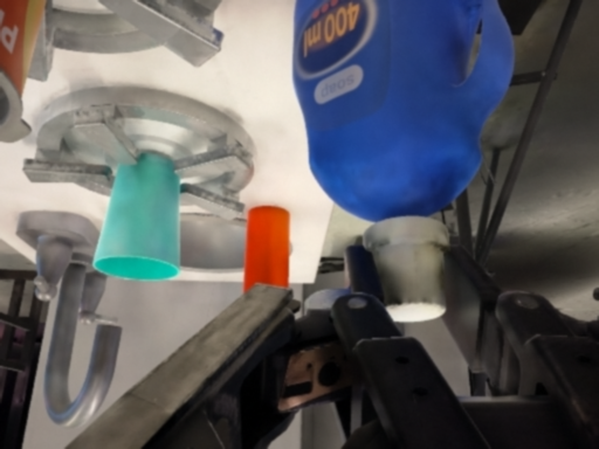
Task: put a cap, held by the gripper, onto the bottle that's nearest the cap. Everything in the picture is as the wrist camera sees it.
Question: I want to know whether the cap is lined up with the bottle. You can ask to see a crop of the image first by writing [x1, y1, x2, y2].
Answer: [320, 200, 470, 350]
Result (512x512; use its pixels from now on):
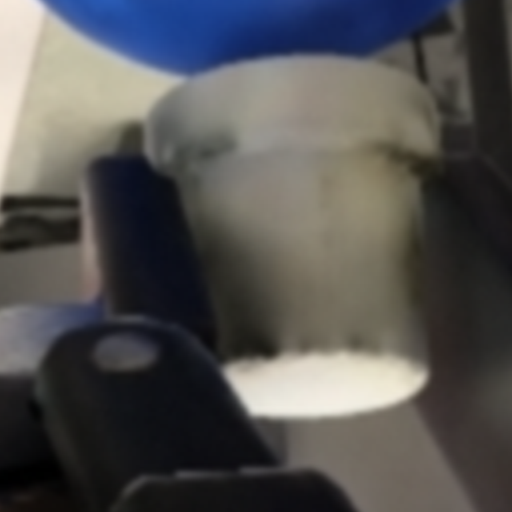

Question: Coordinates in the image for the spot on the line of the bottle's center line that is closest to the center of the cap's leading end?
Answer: (282, 109)

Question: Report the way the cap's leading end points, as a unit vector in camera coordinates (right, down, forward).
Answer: [0.01, -0.90, 0.43]

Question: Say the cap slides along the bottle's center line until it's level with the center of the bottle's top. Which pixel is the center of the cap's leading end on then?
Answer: (284, 69)

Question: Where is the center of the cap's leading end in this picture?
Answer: (287, 116)

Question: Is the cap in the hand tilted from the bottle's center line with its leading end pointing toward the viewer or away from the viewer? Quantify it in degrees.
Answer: 4 degrees away

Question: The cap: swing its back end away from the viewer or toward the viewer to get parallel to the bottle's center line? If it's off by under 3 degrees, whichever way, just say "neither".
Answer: away

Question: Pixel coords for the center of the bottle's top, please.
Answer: (279, 61)

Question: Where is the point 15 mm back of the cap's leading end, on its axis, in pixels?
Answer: (300, 276)

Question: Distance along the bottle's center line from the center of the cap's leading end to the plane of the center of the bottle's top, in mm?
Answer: 4.5 mm

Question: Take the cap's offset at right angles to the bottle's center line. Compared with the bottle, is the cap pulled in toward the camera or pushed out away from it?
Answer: Pushed out

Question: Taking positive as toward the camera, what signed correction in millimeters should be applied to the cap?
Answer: +1.9 mm

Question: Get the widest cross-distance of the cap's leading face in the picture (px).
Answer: 291

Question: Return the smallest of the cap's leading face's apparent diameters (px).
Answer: 118

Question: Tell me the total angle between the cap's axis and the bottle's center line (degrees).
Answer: 4
